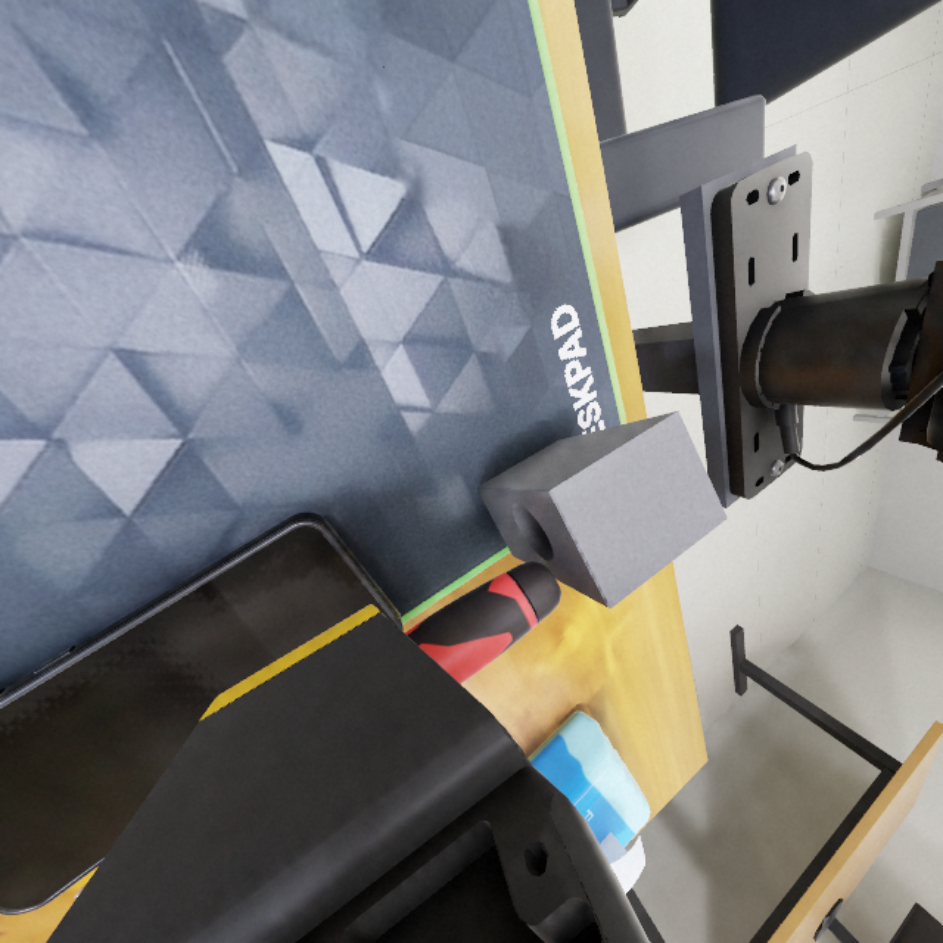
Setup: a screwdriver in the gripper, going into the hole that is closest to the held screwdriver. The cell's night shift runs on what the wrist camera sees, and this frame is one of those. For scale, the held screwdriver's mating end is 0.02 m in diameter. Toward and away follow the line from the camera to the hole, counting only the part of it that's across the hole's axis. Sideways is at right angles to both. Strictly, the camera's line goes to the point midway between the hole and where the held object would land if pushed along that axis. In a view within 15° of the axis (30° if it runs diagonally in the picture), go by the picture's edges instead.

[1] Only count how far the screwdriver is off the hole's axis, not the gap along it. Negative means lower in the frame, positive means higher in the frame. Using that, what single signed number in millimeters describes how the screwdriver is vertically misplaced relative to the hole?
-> -16 mm

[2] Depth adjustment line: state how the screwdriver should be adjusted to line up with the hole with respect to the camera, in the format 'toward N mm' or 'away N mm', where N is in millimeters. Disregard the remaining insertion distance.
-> away 8 mm
